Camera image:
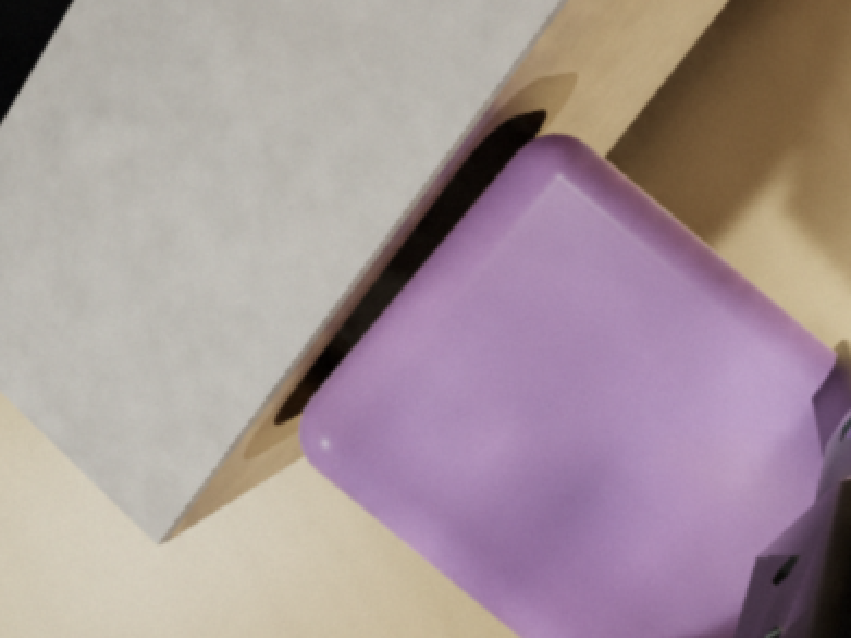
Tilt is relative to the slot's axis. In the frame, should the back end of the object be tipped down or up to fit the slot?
down
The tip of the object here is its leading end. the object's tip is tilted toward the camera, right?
yes
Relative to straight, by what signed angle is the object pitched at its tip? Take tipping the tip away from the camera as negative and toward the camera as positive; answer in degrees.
+10°
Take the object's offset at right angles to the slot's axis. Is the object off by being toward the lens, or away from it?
Toward the lens, 9.1 mm.
